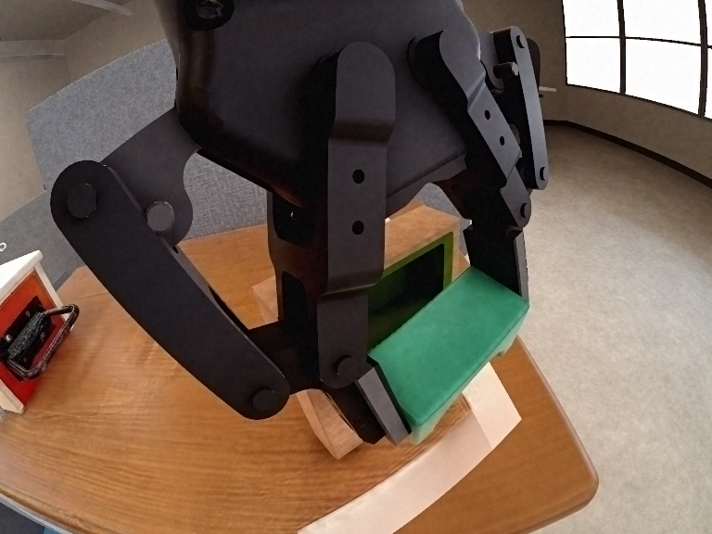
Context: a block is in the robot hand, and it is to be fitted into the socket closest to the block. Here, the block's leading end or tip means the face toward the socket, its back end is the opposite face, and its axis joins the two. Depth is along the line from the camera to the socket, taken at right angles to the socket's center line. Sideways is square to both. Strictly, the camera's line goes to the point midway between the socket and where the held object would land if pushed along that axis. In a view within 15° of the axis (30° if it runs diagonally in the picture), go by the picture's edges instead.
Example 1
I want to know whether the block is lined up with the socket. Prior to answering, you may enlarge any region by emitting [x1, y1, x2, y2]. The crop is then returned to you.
[270, 190, 520, 440]
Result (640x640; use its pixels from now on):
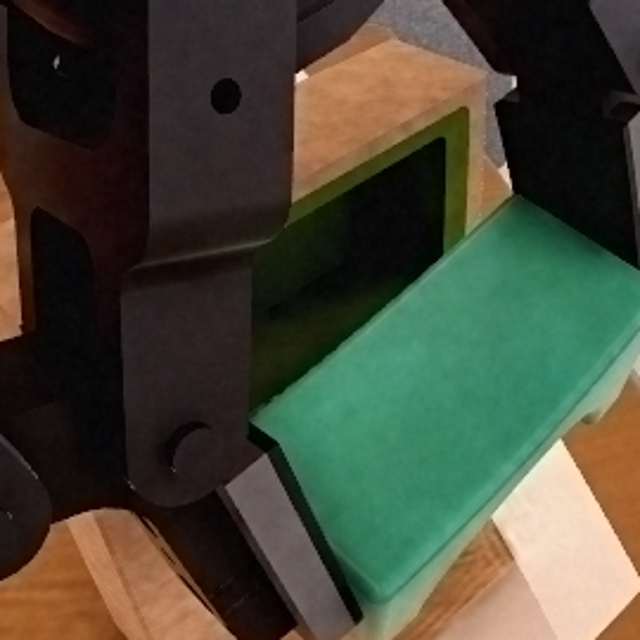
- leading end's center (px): (379, 359)
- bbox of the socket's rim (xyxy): [139, 132, 446, 459]
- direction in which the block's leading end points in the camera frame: [-0.64, -0.50, 0.59]
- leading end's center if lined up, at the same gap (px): (387, 335)
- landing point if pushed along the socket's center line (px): (313, 315)
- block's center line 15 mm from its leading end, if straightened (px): (455, 411)

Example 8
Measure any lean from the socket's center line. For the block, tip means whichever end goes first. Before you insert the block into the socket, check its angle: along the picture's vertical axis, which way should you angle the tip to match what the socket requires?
Down

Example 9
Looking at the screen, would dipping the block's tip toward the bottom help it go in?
Yes

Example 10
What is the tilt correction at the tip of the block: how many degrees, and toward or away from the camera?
9° away from the camera

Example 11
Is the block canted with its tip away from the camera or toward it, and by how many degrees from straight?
Tip toward the camera, 9°

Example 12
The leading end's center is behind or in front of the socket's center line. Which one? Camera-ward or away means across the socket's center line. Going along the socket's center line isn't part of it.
behind

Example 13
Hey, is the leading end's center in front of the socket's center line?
no

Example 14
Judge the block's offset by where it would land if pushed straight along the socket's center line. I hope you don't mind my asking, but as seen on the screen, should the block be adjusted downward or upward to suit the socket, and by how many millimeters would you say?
Upward, 4 mm

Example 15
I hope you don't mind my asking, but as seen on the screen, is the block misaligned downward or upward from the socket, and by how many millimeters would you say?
Downward, 4 mm

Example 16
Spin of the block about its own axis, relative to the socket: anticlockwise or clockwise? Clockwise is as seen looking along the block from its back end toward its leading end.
anticlockwise

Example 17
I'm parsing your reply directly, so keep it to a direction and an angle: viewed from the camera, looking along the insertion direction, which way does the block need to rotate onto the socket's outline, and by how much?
clockwise 9°
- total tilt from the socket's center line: 10 deg
